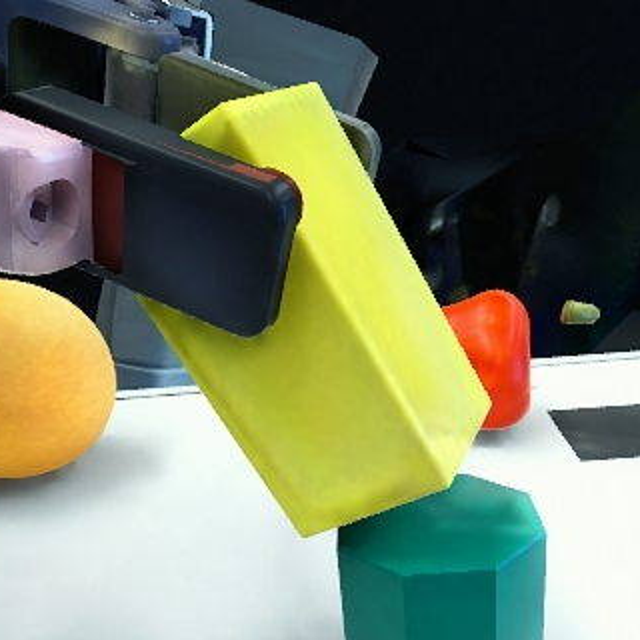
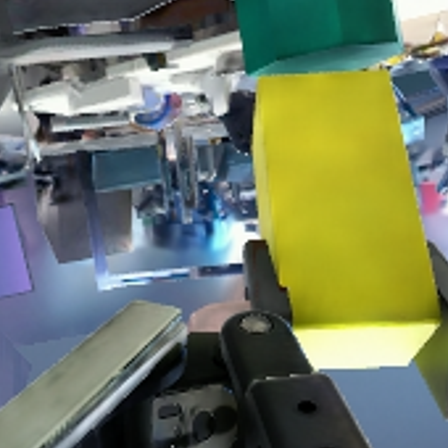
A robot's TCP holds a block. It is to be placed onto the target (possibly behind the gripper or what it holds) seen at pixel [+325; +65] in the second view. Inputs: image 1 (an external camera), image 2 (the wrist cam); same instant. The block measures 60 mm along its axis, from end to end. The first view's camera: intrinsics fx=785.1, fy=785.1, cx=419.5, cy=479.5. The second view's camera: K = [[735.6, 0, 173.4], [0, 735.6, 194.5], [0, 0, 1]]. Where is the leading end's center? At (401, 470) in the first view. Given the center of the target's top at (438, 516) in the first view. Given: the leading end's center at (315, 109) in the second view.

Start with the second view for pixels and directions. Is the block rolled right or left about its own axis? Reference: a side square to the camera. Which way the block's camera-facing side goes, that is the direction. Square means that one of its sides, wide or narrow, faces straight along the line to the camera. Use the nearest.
Right
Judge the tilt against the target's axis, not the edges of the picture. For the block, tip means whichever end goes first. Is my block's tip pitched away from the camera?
Yes.
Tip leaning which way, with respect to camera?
Away from the camera.
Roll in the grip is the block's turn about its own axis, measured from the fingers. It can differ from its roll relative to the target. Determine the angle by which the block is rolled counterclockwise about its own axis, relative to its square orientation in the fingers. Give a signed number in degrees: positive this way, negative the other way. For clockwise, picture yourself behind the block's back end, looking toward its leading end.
0
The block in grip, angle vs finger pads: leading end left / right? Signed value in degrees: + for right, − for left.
-2
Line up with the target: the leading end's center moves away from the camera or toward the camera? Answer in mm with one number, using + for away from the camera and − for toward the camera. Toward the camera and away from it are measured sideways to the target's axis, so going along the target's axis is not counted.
6
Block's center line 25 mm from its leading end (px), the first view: (325, 345)
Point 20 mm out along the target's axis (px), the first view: (435, 414)
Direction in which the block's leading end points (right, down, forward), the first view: [0.49, 0.81, 0.33]
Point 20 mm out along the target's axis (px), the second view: (337, 143)
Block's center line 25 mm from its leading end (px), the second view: (328, 199)
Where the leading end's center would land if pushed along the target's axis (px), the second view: (308, 64)
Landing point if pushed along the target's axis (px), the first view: (404, 527)
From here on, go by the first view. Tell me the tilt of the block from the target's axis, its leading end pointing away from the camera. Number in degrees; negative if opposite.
-4
